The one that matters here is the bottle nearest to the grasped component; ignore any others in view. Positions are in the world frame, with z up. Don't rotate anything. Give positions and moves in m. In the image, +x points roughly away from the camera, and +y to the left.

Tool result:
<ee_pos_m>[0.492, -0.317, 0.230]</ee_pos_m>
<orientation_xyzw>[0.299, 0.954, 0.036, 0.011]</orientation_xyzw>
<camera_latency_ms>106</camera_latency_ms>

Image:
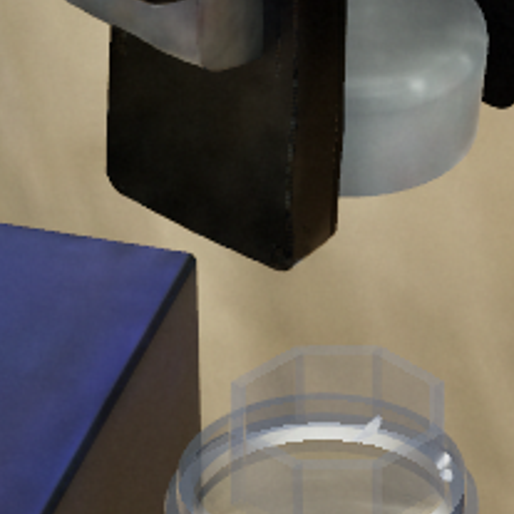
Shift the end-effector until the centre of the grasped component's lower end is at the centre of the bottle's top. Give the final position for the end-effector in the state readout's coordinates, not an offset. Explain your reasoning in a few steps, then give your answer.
Now at [0.492, -0.317, 0.230]
Move by [0.000, 0.000, -0.033]
x: 0.492 + 0.000 = 0.492
y: -0.317 + 0.000 = -0.317
z: 0.230 - 0.033 = 0.197
So: [0.492, -0.317, 0.197]

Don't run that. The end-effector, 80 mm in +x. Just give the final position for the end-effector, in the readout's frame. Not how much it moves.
[0.572, -0.317, 0.230]

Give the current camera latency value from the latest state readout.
106 ms
